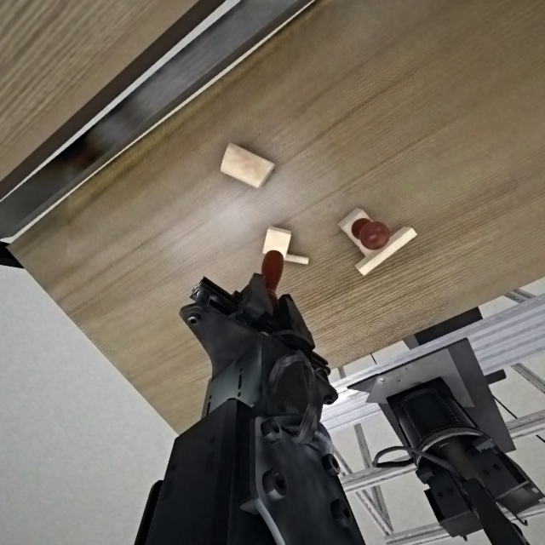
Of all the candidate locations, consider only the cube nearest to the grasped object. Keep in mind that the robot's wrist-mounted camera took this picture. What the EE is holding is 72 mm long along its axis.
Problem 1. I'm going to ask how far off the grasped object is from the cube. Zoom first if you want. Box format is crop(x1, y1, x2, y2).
crop(220, 200, 340, 320)
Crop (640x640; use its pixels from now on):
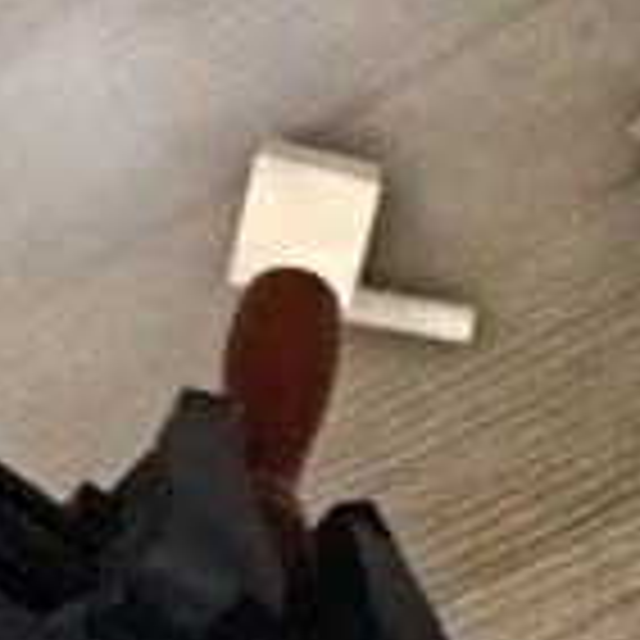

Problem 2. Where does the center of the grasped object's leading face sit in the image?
[290, 307]

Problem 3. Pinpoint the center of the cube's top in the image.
[303, 235]

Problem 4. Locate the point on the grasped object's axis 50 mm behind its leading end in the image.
[258, 491]

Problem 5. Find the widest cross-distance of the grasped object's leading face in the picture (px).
102 px

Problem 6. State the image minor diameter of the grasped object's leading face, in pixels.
87 px

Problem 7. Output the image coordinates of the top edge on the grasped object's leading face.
[289, 262]

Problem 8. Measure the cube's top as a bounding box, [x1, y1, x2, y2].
[226, 155, 382, 312]

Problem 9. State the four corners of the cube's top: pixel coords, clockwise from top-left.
[255, 155], [382, 185], [349, 312], [226, 283]

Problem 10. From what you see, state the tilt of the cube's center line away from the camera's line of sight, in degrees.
12.8°

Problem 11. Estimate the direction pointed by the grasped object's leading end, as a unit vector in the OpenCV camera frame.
[0.10, -0.56, 0.82]

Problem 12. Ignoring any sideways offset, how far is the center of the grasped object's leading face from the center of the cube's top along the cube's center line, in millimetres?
Unclear from nearly end-on: roughly 57 to 89 mm. A side view would help.

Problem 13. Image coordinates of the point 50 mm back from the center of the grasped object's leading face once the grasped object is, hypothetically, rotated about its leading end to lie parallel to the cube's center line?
[272, 407]

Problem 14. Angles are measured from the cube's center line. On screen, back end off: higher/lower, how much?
Lower, 15.2°

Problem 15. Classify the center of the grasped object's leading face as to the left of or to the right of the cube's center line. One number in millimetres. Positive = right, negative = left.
+1.0

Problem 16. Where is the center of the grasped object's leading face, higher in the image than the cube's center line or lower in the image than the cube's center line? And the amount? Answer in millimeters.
higher, 4.2 mm

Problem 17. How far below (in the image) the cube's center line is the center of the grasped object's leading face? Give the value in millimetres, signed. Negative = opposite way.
-4.2
